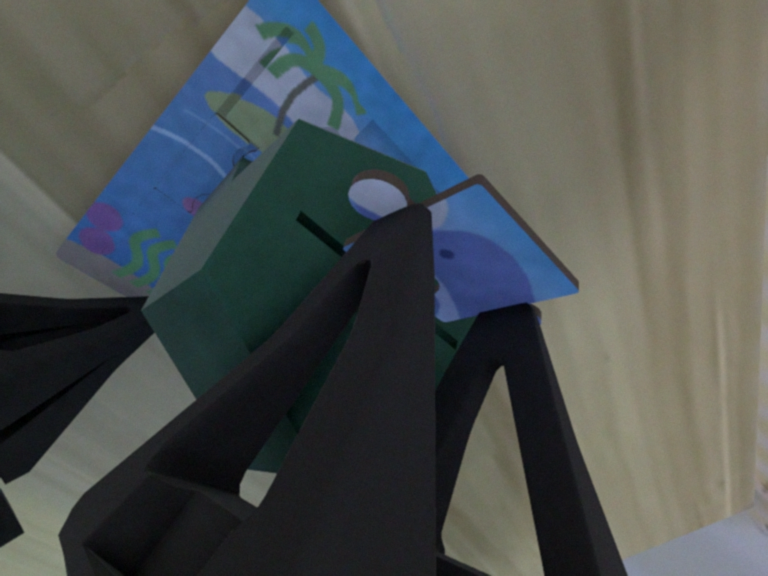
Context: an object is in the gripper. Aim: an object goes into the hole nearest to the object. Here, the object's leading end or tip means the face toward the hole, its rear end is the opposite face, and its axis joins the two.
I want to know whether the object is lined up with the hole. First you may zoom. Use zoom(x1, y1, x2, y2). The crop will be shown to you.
zoom(110, 30, 570, 490)
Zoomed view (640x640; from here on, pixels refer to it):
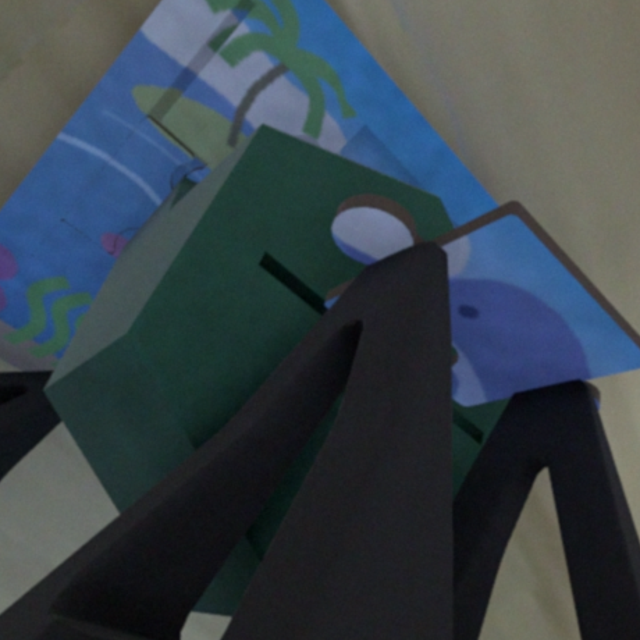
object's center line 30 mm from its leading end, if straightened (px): (536, 308)
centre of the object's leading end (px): (401, 354)
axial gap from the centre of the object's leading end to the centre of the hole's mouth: 7.1 mm
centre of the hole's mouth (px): (387, 360)

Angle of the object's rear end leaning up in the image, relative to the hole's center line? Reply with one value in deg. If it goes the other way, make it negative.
0

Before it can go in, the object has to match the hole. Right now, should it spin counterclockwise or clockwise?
clockwise

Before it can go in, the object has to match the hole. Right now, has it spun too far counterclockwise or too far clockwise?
counterclockwise

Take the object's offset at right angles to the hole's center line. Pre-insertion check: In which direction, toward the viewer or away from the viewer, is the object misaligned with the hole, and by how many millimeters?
Toward the viewer, 3.2 mm
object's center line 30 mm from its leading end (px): (536, 309)
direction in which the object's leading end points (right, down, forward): [-0.69, 0.23, 0.69]
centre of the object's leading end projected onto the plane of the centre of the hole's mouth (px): (376, 363)
